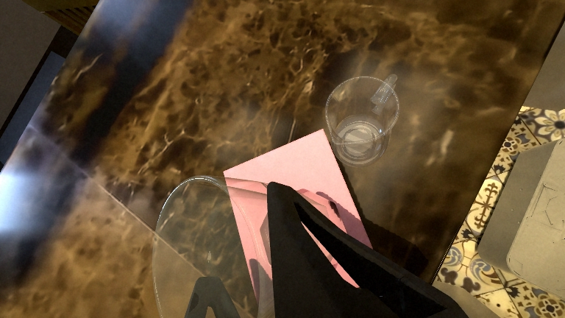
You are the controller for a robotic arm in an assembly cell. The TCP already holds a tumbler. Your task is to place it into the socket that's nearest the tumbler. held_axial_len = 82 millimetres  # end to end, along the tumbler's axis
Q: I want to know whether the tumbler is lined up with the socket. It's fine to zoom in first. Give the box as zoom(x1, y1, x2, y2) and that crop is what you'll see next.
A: zoom(110, 38, 390, 318)
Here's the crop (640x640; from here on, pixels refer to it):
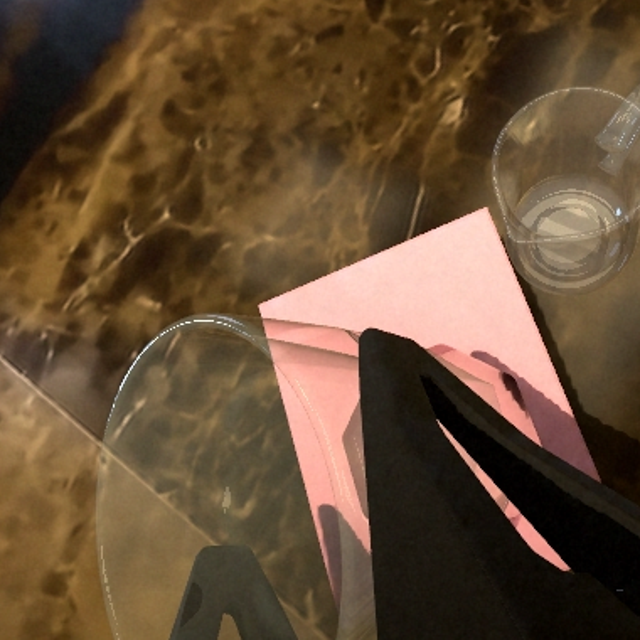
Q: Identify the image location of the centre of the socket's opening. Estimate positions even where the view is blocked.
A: [437, 447]
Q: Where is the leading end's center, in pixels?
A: [429, 451]
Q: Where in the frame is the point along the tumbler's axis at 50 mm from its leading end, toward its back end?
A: [313, 486]
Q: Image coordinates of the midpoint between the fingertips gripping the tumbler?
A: [295, 453]
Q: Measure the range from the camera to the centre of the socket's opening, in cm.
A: 19.9 cm
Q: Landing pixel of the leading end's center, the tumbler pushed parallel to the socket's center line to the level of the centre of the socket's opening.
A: [447, 442]
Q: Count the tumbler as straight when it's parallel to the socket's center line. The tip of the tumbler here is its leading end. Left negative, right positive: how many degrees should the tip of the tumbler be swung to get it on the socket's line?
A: -19.6°
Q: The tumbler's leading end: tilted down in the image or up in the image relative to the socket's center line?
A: up
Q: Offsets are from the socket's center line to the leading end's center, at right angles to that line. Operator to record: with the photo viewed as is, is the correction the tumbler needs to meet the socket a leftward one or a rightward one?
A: Leftward
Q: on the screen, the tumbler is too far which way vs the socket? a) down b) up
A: b
